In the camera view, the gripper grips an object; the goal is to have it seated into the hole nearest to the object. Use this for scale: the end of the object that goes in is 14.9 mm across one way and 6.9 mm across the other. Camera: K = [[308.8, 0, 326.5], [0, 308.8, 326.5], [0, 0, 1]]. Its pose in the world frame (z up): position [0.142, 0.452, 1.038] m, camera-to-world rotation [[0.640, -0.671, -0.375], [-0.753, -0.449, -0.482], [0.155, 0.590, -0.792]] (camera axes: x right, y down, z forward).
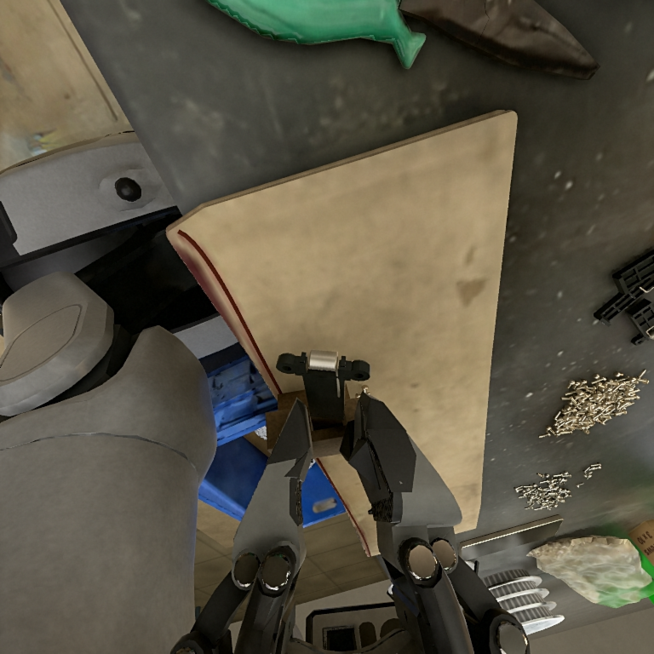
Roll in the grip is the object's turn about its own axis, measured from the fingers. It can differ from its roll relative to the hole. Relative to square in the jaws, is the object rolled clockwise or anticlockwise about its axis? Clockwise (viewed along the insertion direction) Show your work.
Across its leading end, its midline runs from (311, 410) to (344, 414)
Square in the fingers, that would run from (311, 413) to (344, 411)
So it's rolled about 11° clockwise
So: clockwise

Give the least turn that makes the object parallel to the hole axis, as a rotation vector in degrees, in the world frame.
[4, -4, 0]

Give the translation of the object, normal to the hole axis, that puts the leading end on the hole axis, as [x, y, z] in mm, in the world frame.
[-0.2, 0.2, 0.0]

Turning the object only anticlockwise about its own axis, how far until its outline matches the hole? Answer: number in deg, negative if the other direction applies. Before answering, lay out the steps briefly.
Across its leading end, its midline runs from (311, 410) to (344, 414)
Matched to the hole, that would run from (311, 414) to (344, 409)
So it's rolled about 16° clockwise
So: 16

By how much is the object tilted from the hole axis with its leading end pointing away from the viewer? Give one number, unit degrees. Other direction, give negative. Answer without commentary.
-5

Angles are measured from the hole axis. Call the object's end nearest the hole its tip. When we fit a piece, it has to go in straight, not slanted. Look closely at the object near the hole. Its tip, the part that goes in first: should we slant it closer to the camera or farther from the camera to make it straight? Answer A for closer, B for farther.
B

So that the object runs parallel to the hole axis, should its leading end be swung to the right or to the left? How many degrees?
0 deg
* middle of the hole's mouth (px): (327, 418)
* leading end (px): (328, 412)
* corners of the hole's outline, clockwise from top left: (309, 412), (343, 406), (347, 424), (311, 430)
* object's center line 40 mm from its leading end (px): (324, 367)
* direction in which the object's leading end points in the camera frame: [0.03, 0.61, 0.79]
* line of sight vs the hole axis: 16 deg
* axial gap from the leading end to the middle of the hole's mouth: 10.2 mm
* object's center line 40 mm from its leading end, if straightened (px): (325, 377)
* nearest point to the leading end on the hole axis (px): (327, 412)
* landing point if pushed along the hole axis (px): (328, 418)
